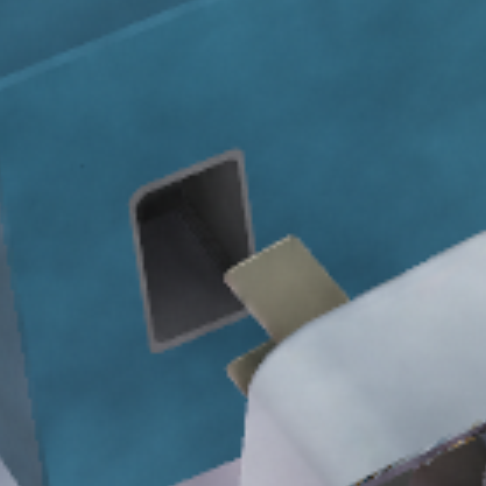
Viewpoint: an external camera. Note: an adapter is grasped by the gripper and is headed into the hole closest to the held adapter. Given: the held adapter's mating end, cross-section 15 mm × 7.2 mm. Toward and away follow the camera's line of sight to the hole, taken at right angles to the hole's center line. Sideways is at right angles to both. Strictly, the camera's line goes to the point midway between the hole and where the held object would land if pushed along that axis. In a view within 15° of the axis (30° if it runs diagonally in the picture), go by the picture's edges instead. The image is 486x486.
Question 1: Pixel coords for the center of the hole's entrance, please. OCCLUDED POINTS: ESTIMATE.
[195, 251]

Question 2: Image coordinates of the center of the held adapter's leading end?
[256, 299]

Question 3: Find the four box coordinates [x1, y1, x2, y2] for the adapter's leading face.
[219, 228, 294, 368]

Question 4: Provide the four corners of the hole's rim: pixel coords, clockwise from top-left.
[133, 198], [237, 155], [256, 303], [154, 346]

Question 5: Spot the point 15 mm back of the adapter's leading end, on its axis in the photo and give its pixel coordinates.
[363, 434]

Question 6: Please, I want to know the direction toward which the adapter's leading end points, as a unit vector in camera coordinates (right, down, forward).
[-0.53, -0.69, 0.50]

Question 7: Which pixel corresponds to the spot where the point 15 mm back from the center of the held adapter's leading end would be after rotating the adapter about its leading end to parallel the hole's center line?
[342, 417]

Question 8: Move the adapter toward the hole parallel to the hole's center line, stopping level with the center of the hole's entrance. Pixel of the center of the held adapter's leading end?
[187, 204]

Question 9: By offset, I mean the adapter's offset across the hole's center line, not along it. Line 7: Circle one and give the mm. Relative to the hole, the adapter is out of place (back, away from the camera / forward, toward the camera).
Forward, toward the camera, 5.3 mm

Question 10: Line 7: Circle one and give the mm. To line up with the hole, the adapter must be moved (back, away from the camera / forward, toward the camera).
Back, away from the camera, 5.3 mm

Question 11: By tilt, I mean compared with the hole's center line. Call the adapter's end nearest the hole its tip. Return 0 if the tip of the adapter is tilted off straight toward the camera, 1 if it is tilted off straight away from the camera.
0

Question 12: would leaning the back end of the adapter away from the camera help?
no

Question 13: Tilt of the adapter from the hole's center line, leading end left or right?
left

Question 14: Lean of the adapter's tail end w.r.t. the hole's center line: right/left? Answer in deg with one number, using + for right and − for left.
2.1

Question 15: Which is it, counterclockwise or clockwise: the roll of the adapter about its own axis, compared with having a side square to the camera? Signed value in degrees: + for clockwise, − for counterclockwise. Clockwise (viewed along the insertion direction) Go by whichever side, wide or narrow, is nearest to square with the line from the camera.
19.9

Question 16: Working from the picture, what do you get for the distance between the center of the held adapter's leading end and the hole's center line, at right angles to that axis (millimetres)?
5.5 mm
